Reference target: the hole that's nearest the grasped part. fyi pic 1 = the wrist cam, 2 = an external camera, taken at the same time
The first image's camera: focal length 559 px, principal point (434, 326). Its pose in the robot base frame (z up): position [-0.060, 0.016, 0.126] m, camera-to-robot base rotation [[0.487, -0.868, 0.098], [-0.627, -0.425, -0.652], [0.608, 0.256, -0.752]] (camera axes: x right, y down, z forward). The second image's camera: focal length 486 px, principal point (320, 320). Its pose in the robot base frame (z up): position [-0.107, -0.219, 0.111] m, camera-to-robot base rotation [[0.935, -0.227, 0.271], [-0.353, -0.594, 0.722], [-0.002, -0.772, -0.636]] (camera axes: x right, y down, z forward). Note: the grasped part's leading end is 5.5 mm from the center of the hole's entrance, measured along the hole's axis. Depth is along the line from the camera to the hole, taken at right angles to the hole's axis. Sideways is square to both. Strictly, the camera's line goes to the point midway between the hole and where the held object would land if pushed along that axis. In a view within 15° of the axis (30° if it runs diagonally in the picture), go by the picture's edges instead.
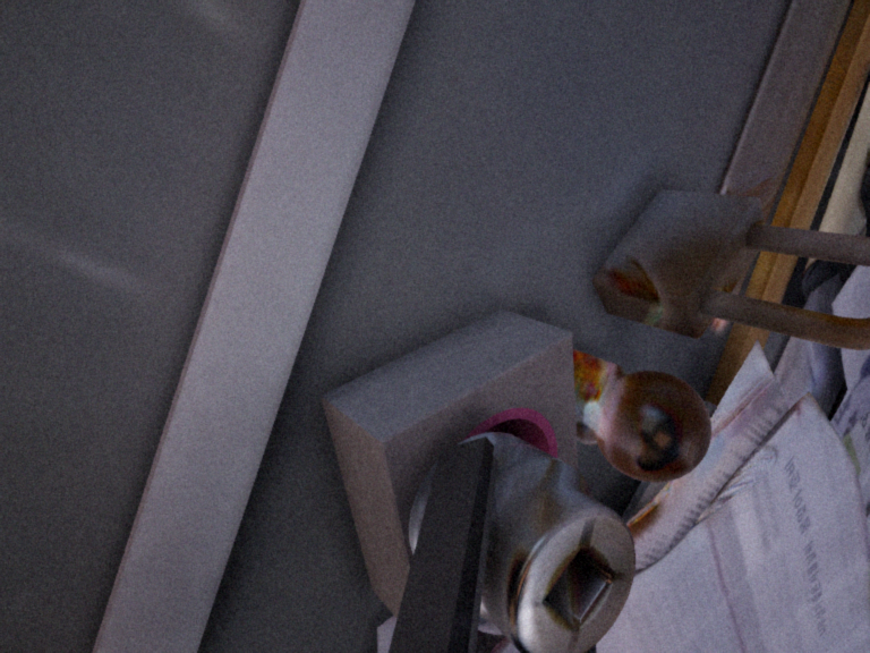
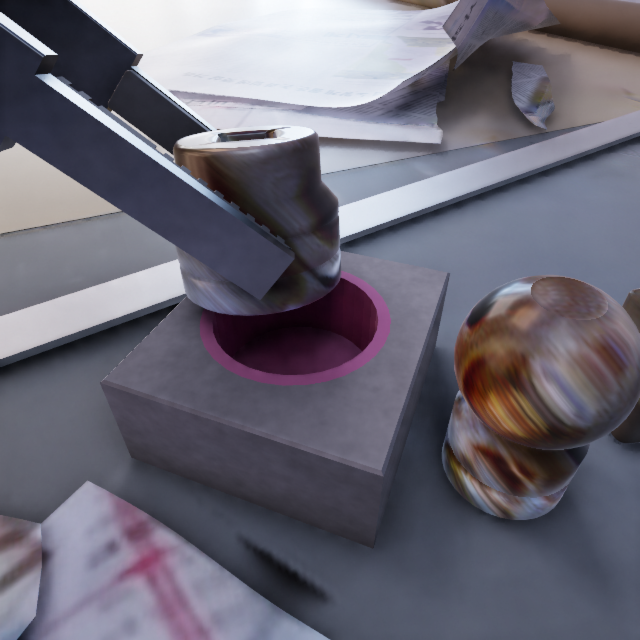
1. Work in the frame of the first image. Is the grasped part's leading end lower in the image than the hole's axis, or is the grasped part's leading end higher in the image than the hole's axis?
Lower
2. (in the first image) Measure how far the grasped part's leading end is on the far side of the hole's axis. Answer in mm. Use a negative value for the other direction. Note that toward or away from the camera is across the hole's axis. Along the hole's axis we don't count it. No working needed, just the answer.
-10.6
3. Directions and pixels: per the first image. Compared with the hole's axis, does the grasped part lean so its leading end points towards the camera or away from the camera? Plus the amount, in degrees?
Away, 11°
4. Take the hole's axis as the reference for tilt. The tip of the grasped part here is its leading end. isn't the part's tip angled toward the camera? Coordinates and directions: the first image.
no
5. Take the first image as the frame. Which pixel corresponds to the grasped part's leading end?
(479, 508)
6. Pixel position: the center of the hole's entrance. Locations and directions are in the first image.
(498, 491)
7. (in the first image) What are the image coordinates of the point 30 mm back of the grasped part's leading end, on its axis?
(554, 568)
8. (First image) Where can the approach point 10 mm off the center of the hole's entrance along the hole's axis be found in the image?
(523, 508)
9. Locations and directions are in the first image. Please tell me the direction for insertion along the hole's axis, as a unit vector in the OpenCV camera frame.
[-0.61, -0.26, 0.75]
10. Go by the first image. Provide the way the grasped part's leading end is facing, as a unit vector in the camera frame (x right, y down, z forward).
[-0.48, -0.16, 0.86]
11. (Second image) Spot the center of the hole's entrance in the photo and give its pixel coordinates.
(295, 315)
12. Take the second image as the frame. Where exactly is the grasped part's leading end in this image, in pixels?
(264, 280)
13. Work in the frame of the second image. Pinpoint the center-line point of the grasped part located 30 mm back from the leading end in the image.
(250, 169)
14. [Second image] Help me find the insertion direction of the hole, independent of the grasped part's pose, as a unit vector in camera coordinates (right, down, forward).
[0.00, 0.77, 0.64]
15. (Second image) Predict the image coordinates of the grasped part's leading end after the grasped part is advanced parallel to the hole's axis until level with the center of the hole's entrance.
(265, 296)
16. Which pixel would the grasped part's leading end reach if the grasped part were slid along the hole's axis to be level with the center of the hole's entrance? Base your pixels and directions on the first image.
(465, 498)
